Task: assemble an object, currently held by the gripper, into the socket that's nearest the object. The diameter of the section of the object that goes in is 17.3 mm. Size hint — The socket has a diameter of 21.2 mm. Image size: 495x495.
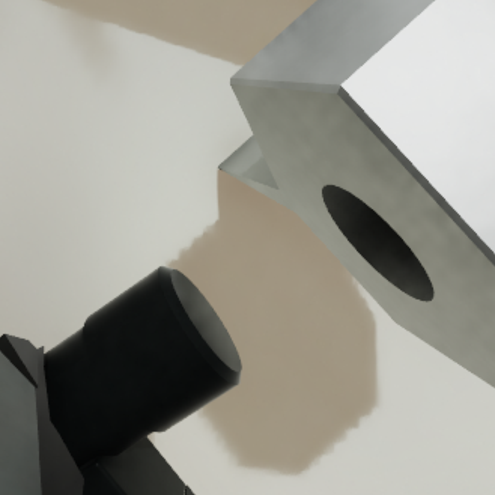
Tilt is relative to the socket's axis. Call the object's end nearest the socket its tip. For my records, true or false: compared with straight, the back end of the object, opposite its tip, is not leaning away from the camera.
False

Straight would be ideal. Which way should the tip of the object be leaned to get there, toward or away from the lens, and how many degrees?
Away from the lens, 10°

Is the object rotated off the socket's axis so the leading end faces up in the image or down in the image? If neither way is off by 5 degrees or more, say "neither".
Down

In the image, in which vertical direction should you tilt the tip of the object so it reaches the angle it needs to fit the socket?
Up

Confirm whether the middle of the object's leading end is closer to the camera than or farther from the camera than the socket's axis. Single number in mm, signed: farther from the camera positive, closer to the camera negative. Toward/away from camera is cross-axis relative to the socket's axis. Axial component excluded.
-9

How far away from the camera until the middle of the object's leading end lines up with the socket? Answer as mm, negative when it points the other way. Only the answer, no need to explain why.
9

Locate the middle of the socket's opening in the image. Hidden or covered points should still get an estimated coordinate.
(375, 244)

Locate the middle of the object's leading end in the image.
(207, 319)

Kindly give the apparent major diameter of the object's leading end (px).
142 px

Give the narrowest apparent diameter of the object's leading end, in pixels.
29 px

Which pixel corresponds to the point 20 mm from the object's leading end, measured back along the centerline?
(80, 404)

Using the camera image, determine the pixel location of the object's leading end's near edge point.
(191, 326)

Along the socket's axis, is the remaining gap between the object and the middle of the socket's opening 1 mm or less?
No

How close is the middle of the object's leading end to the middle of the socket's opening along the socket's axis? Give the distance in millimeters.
24 mm

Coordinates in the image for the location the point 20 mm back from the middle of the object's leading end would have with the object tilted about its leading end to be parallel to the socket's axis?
(85, 428)

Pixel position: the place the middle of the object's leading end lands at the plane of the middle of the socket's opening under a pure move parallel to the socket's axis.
(351, 190)

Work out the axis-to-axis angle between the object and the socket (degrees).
13 degrees
